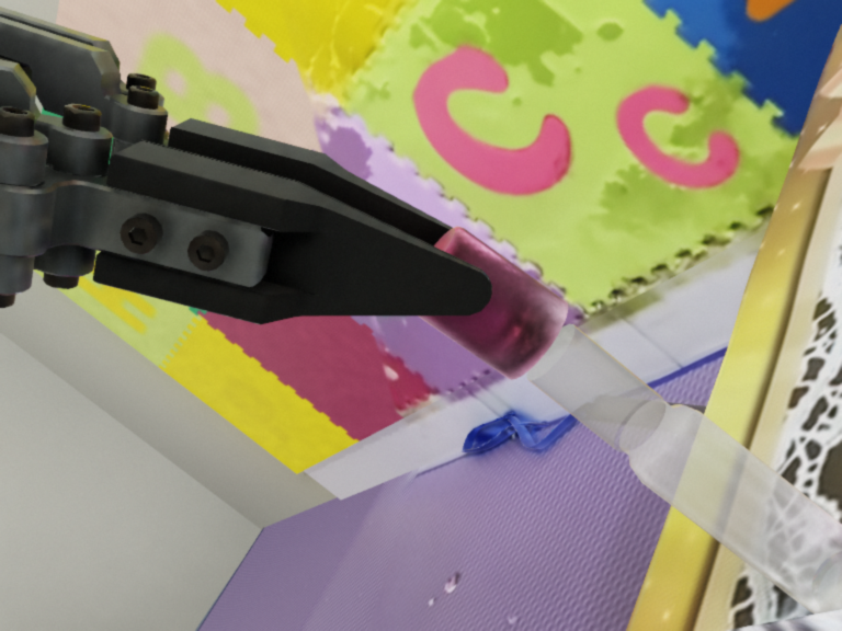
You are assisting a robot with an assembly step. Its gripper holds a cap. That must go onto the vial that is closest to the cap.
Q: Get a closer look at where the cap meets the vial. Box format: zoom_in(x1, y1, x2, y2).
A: zoom_in(460, 270, 620, 430)
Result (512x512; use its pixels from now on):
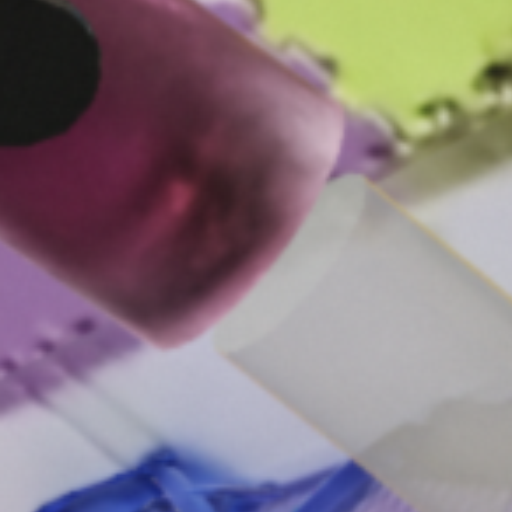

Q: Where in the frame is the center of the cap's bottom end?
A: (245, 224)

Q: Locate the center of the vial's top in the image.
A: (287, 263)

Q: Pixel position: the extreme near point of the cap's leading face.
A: (282, 254)

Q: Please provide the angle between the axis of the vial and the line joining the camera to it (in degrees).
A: 73

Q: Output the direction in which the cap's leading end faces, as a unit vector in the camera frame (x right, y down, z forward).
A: [0.81, 0.56, 0.18]

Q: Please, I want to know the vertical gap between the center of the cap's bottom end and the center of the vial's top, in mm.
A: 3

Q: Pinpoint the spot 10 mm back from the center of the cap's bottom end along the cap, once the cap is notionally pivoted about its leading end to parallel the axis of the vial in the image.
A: (106, 112)

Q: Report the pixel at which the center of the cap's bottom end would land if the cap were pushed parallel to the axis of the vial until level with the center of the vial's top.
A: (288, 259)

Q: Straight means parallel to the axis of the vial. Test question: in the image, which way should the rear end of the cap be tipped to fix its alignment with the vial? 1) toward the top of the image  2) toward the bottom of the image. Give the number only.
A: 1

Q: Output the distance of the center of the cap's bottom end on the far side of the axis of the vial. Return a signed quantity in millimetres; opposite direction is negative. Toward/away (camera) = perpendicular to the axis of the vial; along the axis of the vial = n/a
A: 0

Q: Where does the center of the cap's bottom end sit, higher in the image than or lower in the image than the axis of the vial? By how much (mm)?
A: 0 mm

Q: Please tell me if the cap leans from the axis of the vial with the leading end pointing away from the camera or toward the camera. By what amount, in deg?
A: 1 deg away
